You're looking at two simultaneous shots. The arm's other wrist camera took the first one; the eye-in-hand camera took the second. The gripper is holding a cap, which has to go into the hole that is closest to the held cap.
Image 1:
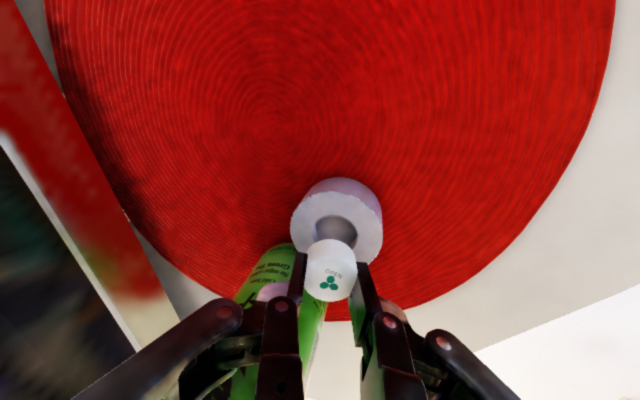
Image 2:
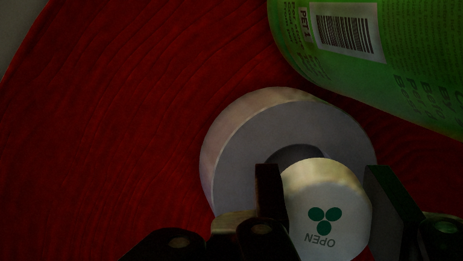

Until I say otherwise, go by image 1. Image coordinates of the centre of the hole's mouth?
(334, 235)
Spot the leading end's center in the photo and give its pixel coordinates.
(329, 260)
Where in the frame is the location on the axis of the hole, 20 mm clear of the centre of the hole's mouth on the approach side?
(328, 253)
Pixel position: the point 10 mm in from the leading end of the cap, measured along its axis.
(329, 271)
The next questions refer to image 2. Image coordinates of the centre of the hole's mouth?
(297, 185)
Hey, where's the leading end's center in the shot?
(315, 200)
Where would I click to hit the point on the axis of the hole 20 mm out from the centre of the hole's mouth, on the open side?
(316, 205)
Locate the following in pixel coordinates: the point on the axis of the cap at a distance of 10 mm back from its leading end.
(320, 214)
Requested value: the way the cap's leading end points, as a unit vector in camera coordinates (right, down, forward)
[-0.01, -0.30, 0.95]
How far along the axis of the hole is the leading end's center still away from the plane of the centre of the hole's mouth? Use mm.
23 mm
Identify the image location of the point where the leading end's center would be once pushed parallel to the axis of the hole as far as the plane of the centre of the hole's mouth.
(293, 178)
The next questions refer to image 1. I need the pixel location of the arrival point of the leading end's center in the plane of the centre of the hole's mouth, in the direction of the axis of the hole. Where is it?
(335, 239)
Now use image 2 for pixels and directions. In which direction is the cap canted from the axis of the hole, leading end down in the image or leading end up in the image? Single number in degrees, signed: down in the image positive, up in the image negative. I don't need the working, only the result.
-4
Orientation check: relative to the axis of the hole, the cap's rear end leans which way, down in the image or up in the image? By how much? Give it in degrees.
4° down
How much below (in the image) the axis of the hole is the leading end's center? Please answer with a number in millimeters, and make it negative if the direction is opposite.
-3
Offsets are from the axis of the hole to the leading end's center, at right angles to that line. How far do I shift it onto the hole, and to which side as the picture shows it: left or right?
1 mm to the right
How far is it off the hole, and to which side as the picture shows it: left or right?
1 mm to the left
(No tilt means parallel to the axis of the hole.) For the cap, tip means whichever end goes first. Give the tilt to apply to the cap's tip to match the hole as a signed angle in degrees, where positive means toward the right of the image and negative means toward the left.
-11°
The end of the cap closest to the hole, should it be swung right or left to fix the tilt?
It should be swung left.
